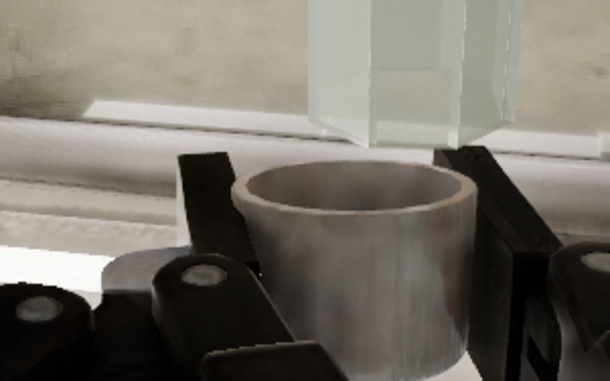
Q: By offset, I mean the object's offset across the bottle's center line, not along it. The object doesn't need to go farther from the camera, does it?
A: Yes, it does.

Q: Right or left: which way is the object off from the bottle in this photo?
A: It's off to the left.

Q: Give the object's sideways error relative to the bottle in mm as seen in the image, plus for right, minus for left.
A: -6.7 mm

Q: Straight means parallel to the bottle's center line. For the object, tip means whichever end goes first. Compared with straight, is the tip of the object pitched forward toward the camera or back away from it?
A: The tip is pitched back away from the camera.

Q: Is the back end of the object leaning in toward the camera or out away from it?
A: toward
